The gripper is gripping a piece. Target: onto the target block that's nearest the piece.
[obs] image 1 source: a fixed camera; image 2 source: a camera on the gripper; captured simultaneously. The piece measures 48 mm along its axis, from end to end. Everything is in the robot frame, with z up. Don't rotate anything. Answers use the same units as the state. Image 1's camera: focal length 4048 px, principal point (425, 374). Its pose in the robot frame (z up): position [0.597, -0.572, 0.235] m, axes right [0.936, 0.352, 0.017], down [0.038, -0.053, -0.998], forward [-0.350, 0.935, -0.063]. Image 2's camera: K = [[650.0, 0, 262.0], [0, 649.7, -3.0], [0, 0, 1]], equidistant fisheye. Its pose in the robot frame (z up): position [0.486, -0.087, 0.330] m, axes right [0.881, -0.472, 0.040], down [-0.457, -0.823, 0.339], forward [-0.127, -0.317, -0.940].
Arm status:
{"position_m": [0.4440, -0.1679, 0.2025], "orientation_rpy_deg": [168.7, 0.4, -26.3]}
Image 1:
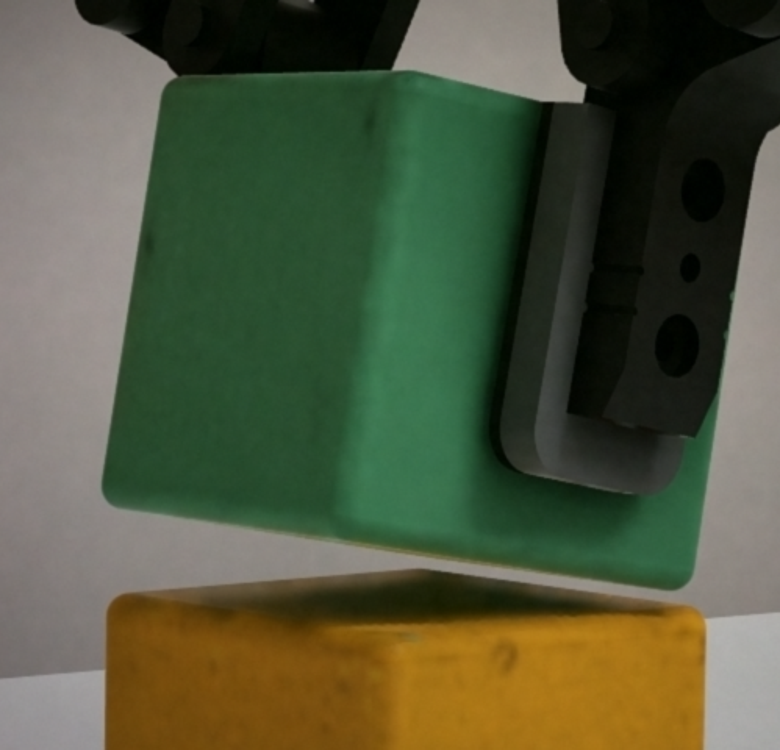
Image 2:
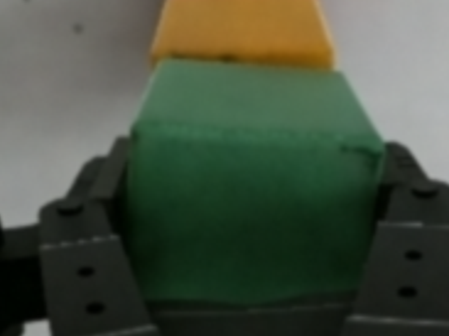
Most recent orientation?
[168.7, 0.4, -26.3]

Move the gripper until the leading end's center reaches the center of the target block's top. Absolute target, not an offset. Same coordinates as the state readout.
[0.4450, -0.1660, 0.1971]
